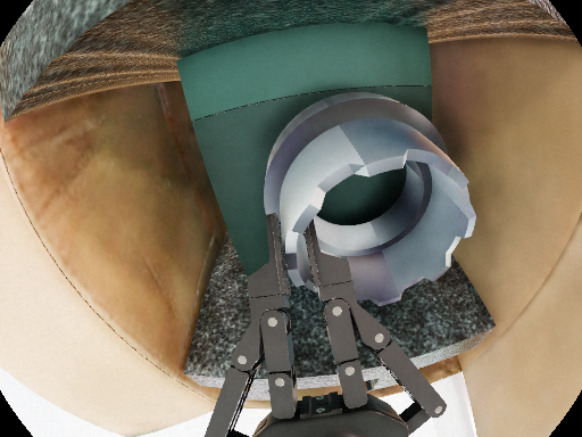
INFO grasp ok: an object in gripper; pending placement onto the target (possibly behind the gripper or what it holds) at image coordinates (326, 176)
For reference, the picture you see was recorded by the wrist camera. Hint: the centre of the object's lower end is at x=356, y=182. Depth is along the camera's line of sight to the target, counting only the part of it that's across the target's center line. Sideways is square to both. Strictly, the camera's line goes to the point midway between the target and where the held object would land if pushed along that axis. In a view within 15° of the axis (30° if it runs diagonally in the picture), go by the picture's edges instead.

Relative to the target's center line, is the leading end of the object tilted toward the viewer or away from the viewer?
Toward
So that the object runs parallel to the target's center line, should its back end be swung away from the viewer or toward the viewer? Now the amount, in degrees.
Toward, 5 degrees
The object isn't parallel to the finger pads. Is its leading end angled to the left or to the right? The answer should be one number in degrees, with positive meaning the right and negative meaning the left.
3
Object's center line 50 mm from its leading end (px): x=381, y=232
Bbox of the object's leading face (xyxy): [266, 92, 433, 246]
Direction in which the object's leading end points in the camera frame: [-0.03, -0.61, 0.79]
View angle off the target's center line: 25 degrees
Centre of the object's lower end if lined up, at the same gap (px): x=329, y=186
